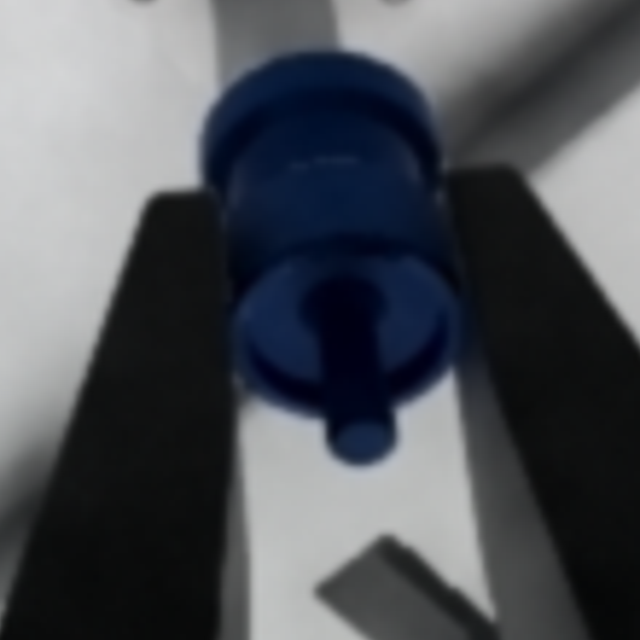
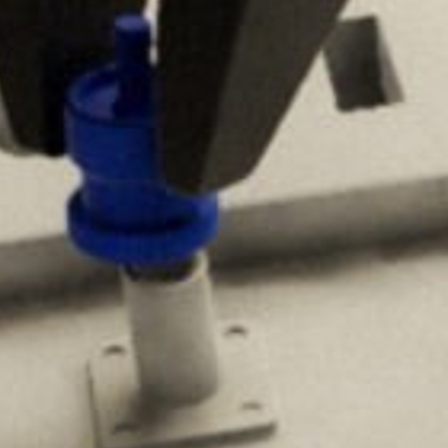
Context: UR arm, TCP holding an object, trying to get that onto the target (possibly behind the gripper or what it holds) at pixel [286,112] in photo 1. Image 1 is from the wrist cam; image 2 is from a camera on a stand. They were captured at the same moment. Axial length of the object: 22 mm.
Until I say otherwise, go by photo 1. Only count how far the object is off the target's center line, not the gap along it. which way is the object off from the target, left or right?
right
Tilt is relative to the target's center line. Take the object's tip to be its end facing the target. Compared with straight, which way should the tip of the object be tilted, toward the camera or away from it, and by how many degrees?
Away from the camera, 7°
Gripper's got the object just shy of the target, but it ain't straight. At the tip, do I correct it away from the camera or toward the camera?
Away
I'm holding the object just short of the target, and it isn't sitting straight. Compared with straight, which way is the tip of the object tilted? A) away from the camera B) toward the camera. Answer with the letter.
B
